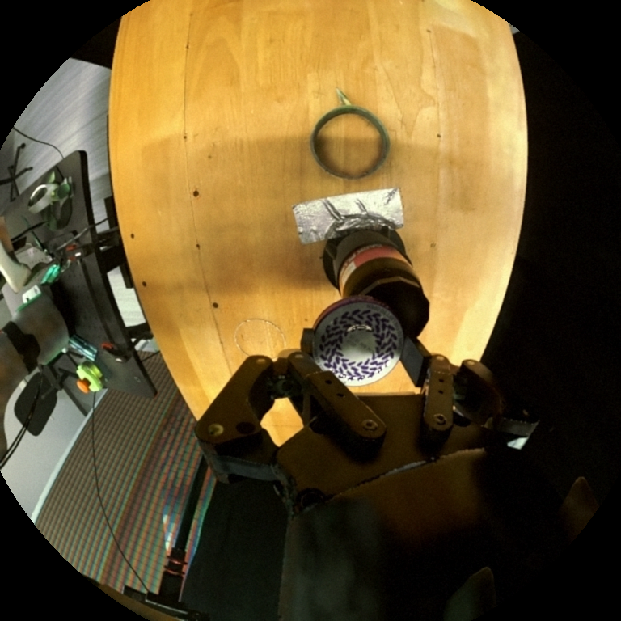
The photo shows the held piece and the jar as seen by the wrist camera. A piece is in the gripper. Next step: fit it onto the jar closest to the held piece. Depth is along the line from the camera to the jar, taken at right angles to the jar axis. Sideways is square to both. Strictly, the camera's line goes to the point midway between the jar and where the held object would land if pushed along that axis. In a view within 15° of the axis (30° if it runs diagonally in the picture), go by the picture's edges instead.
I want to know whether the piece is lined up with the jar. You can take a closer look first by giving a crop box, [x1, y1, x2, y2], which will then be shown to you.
[200, 180, 450, 430]
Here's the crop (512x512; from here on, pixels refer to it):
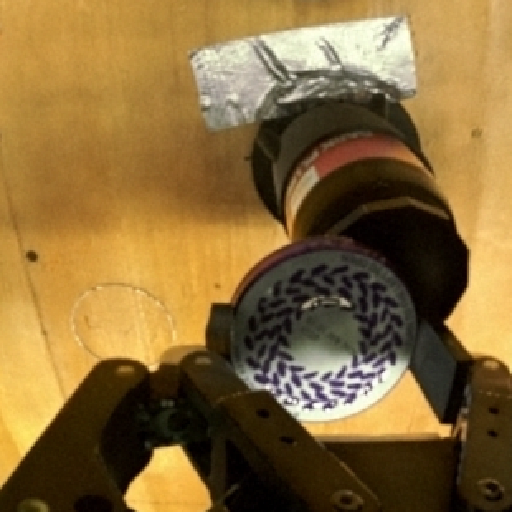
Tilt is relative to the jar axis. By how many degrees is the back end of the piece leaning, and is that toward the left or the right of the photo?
7°, toward the right.
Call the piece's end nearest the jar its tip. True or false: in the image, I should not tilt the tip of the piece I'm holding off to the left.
True
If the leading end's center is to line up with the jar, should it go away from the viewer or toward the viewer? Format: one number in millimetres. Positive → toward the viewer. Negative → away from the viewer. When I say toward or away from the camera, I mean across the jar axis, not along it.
0.8
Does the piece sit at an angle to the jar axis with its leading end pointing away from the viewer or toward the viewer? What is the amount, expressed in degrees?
Away, 11°
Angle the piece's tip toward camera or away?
toward
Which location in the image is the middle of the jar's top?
[394, 282]
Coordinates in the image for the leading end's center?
[321, 330]
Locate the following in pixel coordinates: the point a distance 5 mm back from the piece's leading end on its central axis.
[323, 337]
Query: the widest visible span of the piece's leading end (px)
192 px
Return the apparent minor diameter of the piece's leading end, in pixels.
171 px
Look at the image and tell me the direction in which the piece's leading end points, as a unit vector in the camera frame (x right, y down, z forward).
[0.02, -0.30, 0.95]
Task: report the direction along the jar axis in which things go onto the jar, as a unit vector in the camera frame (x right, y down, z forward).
[0.06, -0.50, 0.86]
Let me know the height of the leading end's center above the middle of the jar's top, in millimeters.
13.8 mm
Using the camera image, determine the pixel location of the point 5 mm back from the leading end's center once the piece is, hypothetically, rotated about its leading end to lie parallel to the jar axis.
[322, 339]
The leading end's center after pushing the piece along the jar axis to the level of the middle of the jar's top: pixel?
[317, 307]
